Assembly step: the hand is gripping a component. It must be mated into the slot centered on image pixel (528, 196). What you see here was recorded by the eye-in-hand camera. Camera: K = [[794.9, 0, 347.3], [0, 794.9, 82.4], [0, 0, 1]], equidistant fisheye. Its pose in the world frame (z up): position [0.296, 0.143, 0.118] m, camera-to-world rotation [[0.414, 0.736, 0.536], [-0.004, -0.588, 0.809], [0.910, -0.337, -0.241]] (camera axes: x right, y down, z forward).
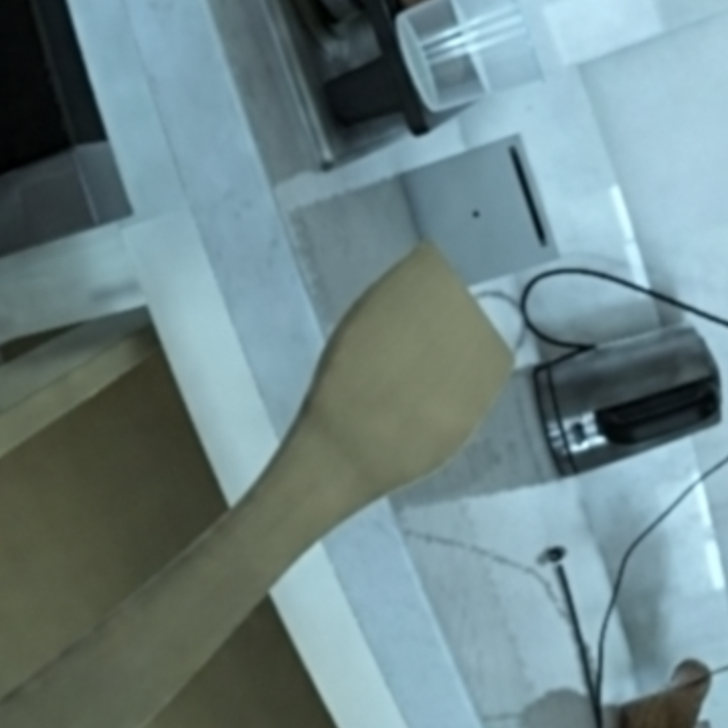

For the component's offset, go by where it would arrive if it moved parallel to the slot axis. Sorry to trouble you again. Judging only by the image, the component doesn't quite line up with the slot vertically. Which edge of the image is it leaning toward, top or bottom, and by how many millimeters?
Bottom, 15.9 mm
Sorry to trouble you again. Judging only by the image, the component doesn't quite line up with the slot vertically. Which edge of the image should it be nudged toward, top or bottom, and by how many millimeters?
Top, 15.9 mm
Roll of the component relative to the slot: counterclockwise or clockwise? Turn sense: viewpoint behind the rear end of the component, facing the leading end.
counterclockwise
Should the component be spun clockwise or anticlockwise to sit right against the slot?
clockwise
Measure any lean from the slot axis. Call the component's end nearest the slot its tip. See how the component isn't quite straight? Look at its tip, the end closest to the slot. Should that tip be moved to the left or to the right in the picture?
Left
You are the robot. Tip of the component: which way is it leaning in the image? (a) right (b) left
a
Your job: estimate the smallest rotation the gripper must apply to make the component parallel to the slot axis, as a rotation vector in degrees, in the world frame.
[-14, 12, -9]
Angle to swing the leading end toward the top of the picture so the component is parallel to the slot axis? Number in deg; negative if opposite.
-15
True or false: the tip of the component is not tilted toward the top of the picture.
False
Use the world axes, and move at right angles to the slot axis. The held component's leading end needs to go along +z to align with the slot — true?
yes
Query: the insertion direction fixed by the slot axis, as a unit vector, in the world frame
[0.66, 0.75, 0.00]
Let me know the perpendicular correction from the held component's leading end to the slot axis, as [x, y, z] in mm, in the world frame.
[-9.1, 7.9, 13.8]
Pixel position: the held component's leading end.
(473, 299)
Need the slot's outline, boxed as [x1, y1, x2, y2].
[510, 151, 545, 241]
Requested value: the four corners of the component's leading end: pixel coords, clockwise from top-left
(428, 242), (434, 239), (516, 354), (510, 357)
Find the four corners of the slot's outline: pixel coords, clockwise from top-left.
(510, 153), (516, 151), (545, 239), (539, 241)
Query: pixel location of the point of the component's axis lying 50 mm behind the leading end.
(416, 366)
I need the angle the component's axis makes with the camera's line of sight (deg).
35 degrees
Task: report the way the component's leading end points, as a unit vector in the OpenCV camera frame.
[0.49, -0.22, 0.84]
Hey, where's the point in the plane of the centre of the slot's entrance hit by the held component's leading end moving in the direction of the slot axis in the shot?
(514, 220)
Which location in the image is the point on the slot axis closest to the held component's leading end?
(498, 258)
